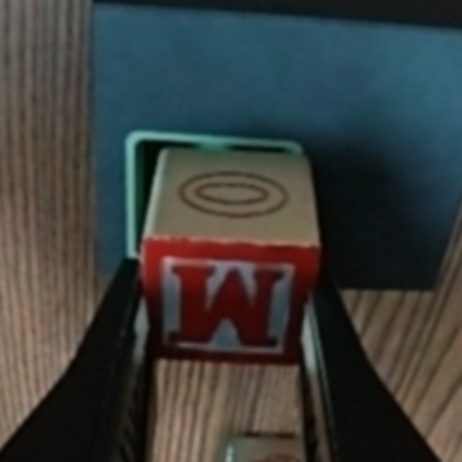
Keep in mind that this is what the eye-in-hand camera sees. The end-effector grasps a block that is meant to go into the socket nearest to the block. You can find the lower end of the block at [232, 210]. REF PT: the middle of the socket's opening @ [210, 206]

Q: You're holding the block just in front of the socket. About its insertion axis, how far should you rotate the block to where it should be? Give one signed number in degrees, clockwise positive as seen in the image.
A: +1.5°
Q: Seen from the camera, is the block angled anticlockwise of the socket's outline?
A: Yes
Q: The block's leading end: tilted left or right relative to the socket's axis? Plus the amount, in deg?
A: Right, 1.0 degrees
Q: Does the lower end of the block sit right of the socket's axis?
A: Yes
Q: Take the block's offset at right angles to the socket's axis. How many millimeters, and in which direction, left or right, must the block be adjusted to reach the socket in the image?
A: 4.6 mm, left
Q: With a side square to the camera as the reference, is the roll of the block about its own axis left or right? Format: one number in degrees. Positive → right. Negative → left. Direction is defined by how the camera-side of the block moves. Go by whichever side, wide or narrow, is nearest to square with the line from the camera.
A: +0.7
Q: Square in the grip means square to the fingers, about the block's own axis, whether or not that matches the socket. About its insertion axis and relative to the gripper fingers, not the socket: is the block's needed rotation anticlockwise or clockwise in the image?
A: anticlockwise
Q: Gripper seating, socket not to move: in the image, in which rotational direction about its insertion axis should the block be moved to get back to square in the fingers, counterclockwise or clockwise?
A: Counterclockwise
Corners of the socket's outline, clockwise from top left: [134, 137], [295, 148], [278, 266], [134, 257]
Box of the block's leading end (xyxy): [160, 144, 310, 267]
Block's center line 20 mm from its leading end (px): [229, 272]
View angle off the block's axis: 35.8 degrees
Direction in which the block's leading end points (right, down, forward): [0.03, -0.44, 0.90]
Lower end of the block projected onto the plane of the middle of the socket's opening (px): [232, 206]
